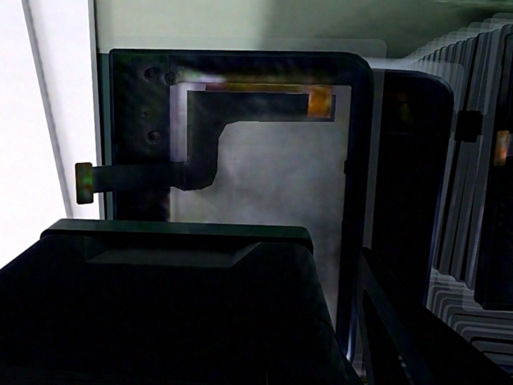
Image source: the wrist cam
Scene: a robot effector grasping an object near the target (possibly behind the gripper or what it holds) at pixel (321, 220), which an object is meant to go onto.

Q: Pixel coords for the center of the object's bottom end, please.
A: (237, 216)

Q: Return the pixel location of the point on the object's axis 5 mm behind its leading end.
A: (236, 220)

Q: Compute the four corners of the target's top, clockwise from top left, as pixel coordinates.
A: (218, 61), (459, 74), (418, 368), (203, 346)

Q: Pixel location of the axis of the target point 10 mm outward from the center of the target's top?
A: (324, 227)

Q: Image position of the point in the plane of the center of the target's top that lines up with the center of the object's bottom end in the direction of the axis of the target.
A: (240, 206)

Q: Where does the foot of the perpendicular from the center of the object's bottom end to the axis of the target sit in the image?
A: (326, 231)

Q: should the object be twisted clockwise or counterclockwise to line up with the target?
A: clockwise

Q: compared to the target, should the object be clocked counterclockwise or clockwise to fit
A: clockwise

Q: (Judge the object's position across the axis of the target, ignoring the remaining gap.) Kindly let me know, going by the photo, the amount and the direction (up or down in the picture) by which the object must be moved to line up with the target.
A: Down, 5.1 mm

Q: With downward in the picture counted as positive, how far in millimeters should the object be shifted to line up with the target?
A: +5.1 mm

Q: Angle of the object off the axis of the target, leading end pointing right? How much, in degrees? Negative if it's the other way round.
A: -1
